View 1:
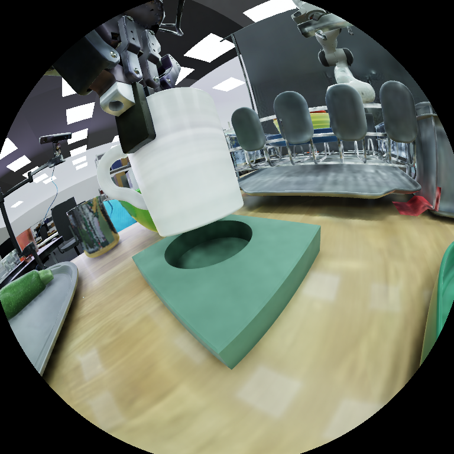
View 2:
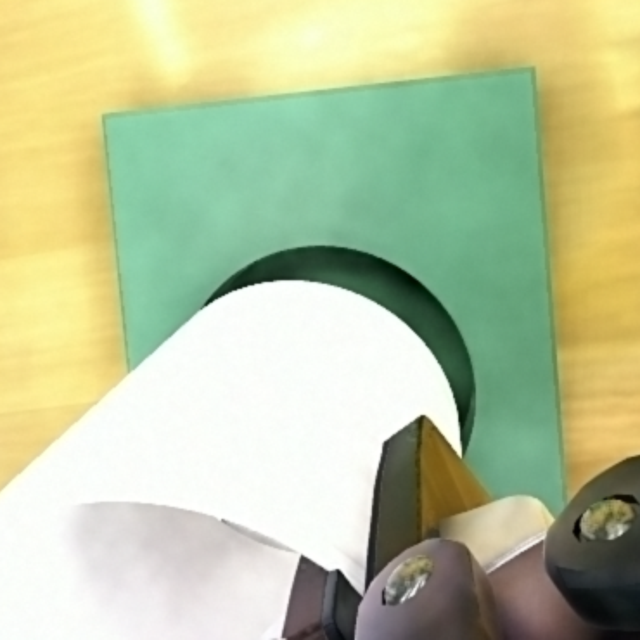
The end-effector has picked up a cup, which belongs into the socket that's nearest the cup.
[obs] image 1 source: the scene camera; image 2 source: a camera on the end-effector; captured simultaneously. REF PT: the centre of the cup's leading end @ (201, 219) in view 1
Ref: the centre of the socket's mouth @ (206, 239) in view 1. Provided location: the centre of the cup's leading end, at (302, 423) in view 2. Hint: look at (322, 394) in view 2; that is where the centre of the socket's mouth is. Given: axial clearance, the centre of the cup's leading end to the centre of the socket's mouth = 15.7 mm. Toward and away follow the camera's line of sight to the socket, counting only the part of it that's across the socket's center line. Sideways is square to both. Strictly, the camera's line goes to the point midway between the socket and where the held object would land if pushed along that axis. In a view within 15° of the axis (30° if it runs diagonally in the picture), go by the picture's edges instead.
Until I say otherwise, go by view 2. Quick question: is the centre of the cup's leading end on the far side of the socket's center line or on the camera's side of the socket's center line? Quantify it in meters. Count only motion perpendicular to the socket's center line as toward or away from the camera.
far side, 0.0029 m

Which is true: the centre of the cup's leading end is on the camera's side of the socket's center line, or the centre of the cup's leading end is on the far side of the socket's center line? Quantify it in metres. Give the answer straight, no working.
far side, 0.0029 m

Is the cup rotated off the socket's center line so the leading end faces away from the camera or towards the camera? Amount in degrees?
towards, 10.6°
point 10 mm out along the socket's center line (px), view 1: (203, 227)
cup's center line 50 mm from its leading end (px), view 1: (179, 154)
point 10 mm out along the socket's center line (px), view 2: (316, 406)
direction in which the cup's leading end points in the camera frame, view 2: [0.21, -0.25, 0.95]
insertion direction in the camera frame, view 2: [0.18, -0.07, 0.98]
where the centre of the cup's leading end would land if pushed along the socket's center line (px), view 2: (313, 403)
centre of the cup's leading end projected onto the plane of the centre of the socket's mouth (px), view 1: (207, 237)

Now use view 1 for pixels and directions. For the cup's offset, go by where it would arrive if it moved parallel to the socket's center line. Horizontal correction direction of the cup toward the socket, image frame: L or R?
L

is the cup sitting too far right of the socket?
yes

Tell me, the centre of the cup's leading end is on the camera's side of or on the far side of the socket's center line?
far side
